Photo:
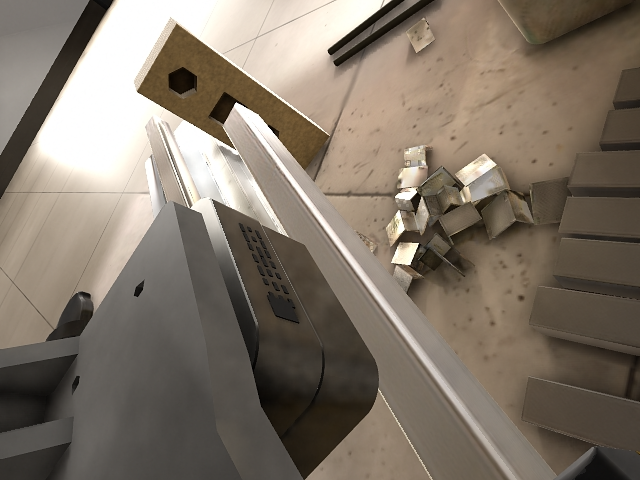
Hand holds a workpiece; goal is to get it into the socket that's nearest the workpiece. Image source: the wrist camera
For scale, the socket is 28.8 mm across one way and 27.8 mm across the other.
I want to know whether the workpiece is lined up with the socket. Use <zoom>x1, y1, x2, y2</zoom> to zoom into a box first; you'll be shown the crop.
<zoom>170, 50, 300, 180</zoom>
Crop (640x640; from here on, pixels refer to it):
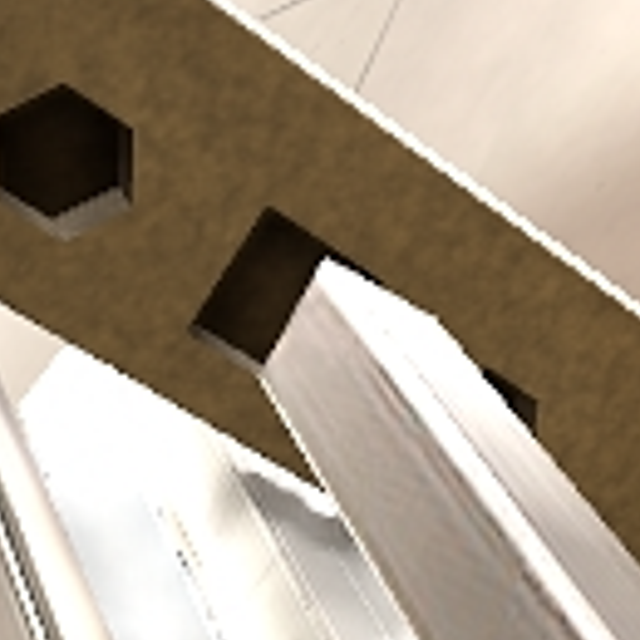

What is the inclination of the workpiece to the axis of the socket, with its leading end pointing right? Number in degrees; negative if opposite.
1

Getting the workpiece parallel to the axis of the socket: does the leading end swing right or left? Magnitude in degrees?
Left, 1°

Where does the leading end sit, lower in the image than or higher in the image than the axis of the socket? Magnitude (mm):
Higher, 10.2 mm

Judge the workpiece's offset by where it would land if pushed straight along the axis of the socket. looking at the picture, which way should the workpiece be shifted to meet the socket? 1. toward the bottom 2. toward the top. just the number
1

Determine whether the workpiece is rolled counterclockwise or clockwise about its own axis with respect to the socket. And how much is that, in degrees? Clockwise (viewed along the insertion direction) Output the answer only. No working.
Counterclockwise, 5°

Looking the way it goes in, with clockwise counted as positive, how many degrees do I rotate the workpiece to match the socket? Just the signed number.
+5
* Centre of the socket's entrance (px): (287, 307)
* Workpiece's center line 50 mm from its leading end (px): (424, 457)
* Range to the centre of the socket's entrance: 43.4 cm
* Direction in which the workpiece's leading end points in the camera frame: [-0.37, -0.54, 0.76]
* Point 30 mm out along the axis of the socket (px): (326, 360)
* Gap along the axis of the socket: 53.9 mm
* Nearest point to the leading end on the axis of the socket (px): (360, 406)
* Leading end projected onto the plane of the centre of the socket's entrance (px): (275, 255)
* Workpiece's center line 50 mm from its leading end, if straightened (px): (433, 458)
